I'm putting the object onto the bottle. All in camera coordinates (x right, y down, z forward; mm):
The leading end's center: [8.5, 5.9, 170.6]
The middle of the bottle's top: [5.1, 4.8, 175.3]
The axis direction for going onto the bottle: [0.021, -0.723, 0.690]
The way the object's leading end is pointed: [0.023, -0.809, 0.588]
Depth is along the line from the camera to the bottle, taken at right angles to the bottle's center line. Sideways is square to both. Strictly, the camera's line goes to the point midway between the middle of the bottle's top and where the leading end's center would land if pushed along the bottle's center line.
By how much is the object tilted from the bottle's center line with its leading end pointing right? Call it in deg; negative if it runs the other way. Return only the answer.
0
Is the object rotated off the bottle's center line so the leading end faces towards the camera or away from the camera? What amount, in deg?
Towards, 8°
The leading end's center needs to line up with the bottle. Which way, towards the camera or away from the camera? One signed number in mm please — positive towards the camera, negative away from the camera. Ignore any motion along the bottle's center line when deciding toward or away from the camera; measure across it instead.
-2.5
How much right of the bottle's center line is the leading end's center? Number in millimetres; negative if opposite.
+3.6
